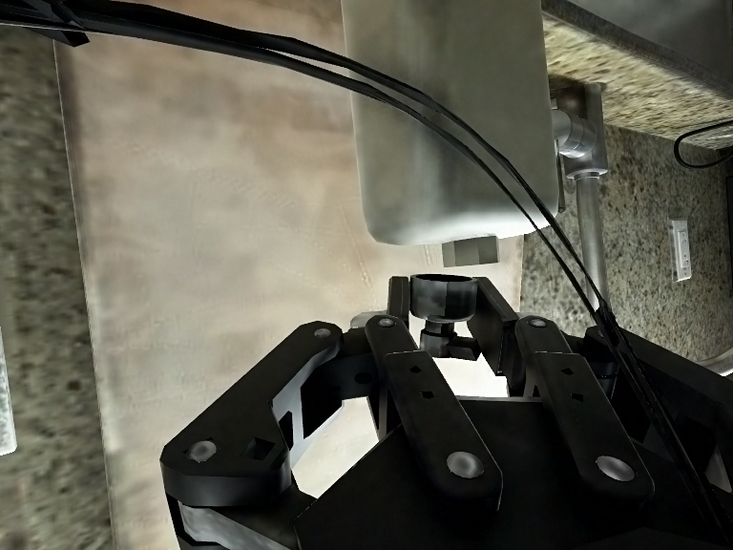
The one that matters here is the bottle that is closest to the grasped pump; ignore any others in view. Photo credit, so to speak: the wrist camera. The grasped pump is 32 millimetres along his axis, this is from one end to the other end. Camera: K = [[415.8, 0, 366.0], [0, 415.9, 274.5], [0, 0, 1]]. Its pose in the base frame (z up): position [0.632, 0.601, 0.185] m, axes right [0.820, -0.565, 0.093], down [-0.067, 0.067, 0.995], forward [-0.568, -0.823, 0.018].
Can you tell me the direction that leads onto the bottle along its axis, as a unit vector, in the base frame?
[0.00, 0.00, -1.00]
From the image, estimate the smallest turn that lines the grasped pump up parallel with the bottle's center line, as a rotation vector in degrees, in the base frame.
[-2, 11, 0]
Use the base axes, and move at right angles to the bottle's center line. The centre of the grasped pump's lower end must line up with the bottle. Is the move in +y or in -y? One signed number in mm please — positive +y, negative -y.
5
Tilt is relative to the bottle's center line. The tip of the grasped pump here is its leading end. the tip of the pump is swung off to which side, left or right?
right
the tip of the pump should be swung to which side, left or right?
left
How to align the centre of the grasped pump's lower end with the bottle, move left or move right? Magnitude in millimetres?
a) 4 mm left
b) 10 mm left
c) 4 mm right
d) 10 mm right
d
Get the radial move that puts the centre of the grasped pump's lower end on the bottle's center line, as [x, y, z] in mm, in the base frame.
[13.4, 5.1, 0.0]
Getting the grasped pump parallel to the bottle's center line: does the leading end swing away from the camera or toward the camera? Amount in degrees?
6 degrees away
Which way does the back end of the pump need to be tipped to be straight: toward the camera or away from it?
The back end needs to be tipped toward the camera.
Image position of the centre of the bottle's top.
(471, 264)
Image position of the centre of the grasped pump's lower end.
(443, 276)
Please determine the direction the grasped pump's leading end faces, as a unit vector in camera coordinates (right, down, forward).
[0.05, -0.99, -0.15]
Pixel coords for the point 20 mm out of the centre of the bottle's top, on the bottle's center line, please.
(476, 321)
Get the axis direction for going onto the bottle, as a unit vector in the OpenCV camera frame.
[-0.09, -1.00, -0.02]
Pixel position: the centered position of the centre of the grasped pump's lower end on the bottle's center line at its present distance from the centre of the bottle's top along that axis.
(472, 274)
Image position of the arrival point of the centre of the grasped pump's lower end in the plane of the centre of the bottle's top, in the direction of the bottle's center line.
(442, 267)
